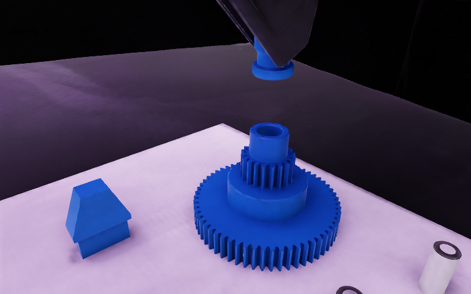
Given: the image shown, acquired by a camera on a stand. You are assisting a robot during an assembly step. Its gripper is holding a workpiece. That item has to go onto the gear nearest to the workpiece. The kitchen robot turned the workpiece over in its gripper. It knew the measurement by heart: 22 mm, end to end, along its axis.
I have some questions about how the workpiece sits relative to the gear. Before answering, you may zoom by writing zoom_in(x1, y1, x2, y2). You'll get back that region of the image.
zoom_in(200, 10, 340, 150)
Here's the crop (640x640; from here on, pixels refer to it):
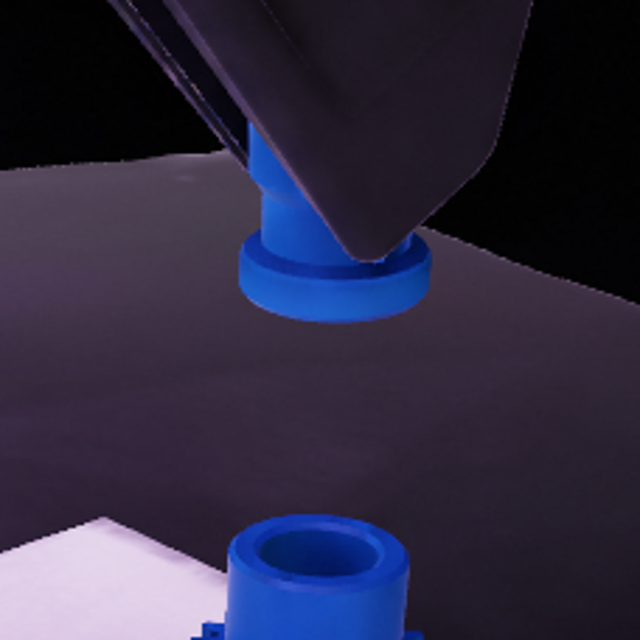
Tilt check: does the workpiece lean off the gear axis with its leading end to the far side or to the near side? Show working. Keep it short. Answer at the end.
If it were straight, the workpiece would be seen about 75° from end-on
It's seen about 69° from end-on
Its top leans 75 - 69 = 6° to the near side, so its leading end points to the far side
Answer: far side
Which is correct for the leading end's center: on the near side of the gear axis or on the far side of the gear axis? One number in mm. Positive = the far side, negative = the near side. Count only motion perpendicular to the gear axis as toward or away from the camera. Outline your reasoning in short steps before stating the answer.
Leading end at (333, 288), gear at (319, 548)
Gap along the axis ≈ 22.2 mm
Pushed straight on, it lands at (317, 548)
Its miss has a component of 0.3 px to the near side
Scale that way ≈ 4.96 px/mm
Offset = 0.3 / 4.96 = 0.1 mm
Answer: -0.1
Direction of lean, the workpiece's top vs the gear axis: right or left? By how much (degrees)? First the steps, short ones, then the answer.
Leading end at (333, 288)
10 mm back along its center line: (339, 158)
If it were straight, that would be at (341, 154)
The difference has a component of 1.7 px left
At about 13.66 px/mm, that's 1.7 / 13.66 = 0.1 mm
Its top leans asin(0.1 / 10) = 1° that way, so its leading end points right
Answer: 1° left
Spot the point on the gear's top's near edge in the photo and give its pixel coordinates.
(316, 588)
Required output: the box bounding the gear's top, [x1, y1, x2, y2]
[228, 512, 410, 588]
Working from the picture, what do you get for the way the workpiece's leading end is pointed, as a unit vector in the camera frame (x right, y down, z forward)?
[0.02, 0.83, 0.56]
